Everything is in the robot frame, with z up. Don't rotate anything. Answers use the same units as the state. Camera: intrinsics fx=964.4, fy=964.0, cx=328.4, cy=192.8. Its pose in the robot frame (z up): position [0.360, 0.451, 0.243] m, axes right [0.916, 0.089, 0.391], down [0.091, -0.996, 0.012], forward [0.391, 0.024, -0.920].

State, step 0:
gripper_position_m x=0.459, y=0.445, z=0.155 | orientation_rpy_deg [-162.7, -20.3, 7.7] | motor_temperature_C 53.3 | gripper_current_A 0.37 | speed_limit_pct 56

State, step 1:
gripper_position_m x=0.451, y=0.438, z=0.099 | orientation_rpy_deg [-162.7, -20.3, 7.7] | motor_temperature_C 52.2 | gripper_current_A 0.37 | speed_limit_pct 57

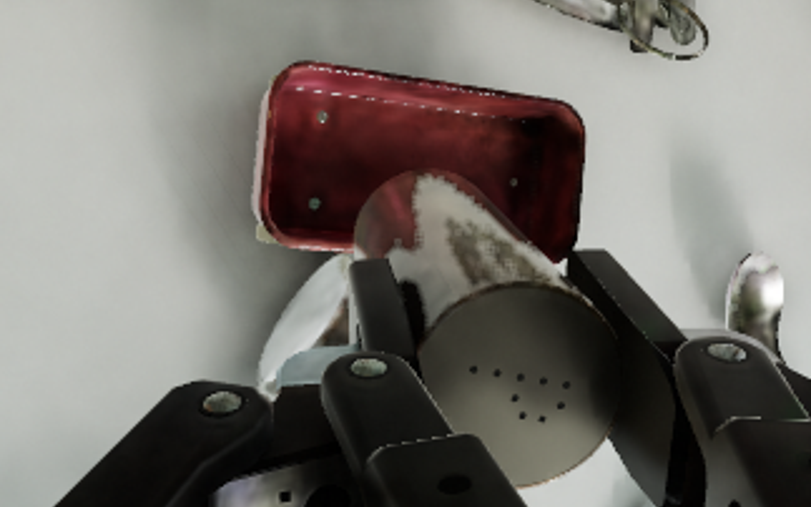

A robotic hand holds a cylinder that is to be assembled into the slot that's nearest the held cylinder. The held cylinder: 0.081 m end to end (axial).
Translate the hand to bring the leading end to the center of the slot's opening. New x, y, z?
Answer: x=0.473, y=0.457, z=0.061

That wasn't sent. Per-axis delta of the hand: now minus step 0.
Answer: x=-0.008, y=-0.007, z=-0.056
